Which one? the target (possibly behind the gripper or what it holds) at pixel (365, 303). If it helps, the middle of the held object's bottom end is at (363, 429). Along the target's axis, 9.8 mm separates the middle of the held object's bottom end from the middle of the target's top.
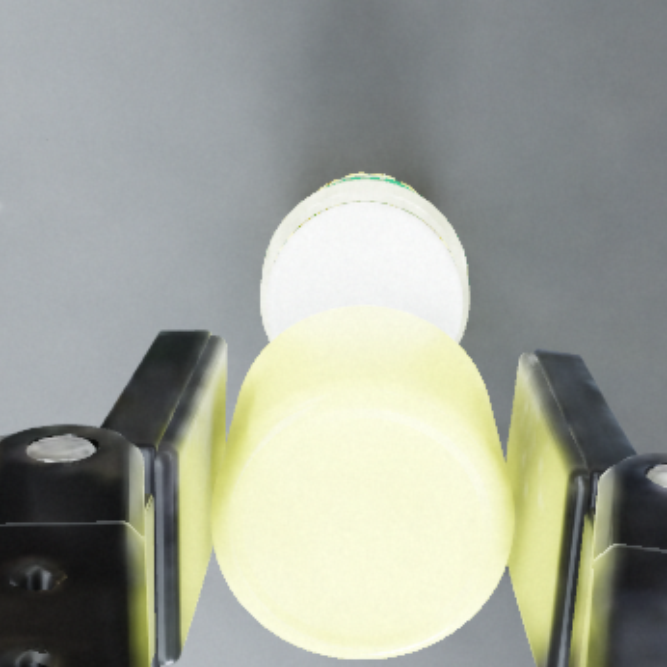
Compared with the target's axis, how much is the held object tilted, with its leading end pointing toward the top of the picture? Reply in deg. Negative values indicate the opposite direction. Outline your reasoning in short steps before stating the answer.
Leading end at (363, 429)
20 mm back along its center line: (363, 494)
If it were straight, that would be at (362, 467)
The difference has a component of 27.0 px toward the bottom of the picture
At about 9.23 px/mm, that's 27.0 / 9.23 = 2.9 mm
Its rear end leans asin(2.9 / 20) = 8° that way, so its leading end points toward the top of the picture
=> 8

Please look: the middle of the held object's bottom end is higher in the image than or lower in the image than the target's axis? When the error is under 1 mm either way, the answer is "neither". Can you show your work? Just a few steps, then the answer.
Leading end at (363, 429), target at (365, 303)
Gap along the axis ≈ 9.8 mm
Pushed straight on, it lands at (364, 413)
Its miss has a component of 110.6 px toward the bottom of the picture
Scale that way ≈ 7.83 px/mm
Offset = 110.6 / 7.83 = 14.1 mm
=> lower
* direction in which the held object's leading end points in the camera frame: [-0.01, -0.33, 0.95]
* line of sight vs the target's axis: 6°
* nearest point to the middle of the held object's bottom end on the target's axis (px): (364, 312)
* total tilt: 8°
